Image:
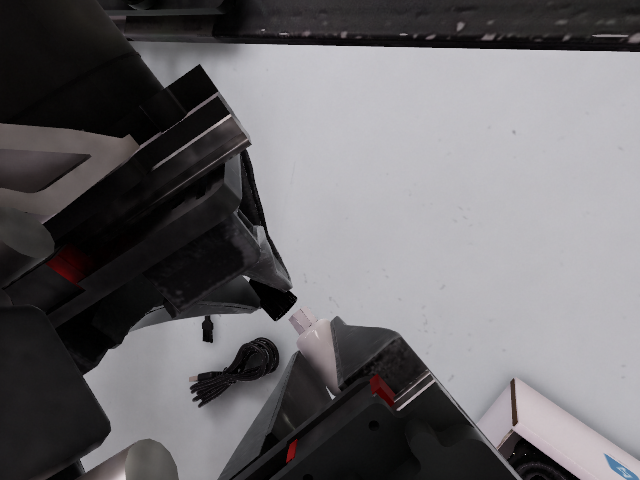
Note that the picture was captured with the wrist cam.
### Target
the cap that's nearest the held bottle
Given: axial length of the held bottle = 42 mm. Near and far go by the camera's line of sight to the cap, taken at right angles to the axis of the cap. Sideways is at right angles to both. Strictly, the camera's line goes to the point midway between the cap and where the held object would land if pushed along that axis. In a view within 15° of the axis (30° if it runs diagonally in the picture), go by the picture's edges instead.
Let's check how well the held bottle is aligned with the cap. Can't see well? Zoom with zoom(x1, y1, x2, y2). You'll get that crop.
zoom(240, 270, 350, 380)
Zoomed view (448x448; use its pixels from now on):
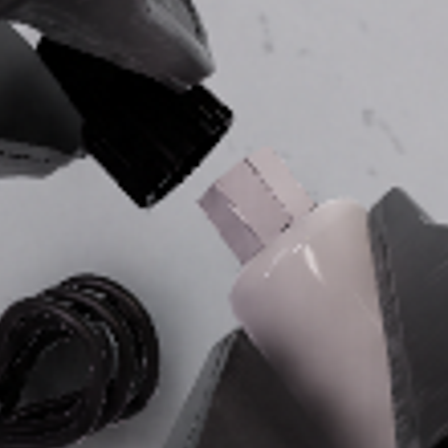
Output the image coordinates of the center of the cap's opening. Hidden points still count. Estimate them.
(190, 163)
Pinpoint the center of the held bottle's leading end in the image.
(235, 176)
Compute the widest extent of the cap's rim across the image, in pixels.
112 px
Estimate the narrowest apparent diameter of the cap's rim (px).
14 px
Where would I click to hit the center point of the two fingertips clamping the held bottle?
(393, 348)
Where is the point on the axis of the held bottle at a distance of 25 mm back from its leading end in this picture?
(364, 344)
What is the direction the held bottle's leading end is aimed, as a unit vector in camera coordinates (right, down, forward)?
[-0.62, -0.72, 0.30]
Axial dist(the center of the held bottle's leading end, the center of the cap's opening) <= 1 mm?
No
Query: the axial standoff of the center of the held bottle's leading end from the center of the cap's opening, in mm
5.1 mm
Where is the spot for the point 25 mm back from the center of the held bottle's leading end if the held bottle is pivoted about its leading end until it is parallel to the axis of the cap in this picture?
(384, 324)
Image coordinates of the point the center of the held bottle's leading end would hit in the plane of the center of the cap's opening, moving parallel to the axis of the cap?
(205, 147)
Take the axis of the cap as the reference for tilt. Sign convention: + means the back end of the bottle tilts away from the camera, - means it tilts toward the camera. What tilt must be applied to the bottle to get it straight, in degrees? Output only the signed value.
+5
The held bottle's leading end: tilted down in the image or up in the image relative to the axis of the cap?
Up
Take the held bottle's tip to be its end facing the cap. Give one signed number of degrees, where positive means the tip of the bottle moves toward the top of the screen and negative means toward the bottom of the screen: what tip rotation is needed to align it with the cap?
-8
